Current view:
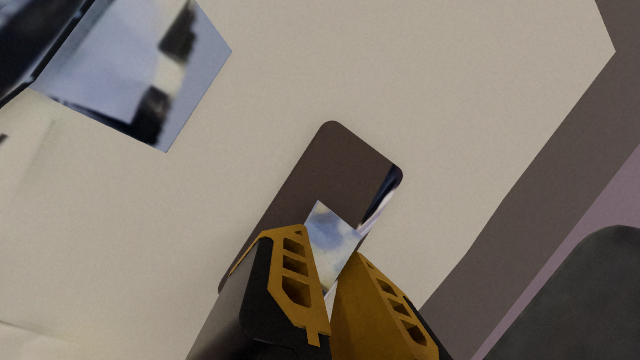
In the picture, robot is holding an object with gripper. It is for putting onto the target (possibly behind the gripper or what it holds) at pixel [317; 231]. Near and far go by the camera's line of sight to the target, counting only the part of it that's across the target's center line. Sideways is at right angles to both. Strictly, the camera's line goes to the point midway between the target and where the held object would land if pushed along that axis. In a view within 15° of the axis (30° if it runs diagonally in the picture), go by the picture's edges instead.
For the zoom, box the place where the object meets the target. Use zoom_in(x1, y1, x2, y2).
zoom_in(160, 30, 490, 360)
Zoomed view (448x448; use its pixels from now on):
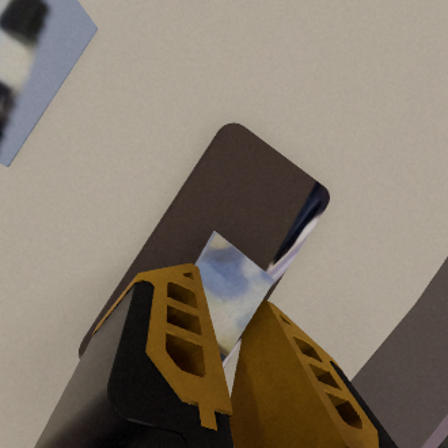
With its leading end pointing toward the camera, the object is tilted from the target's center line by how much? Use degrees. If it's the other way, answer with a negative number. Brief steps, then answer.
Leading end at (219, 293)
10 mm back along its center line: (226, 305)
If it were straight, that would be at (225, 306)
The difference has a component of 0.8 px toward the camera
At about 2.03 px/mm, that's 0.8 / 2.03 = 0.4 mm
Its tail end leans asin(0.4 / 10) = 2° that way, so its leading end points away from the camera
=> -2
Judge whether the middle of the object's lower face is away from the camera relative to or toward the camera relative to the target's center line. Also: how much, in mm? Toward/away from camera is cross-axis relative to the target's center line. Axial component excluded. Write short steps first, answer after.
Leading end at (219, 293), target at (213, 273)
Gap along the axis ≈ 12.3 mm
Pushed straight on, it lands at (213, 280)
Its miss has a component of 5.9 px away from the camera
Scale that way ≈ 1.78 px/mm
Offset = 5.9 / 1.78 = 3.3 mm
=> 3.3 mm away
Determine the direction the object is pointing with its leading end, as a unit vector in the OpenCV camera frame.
[-0.25, -0.17, 0.95]
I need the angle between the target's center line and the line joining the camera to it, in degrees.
30
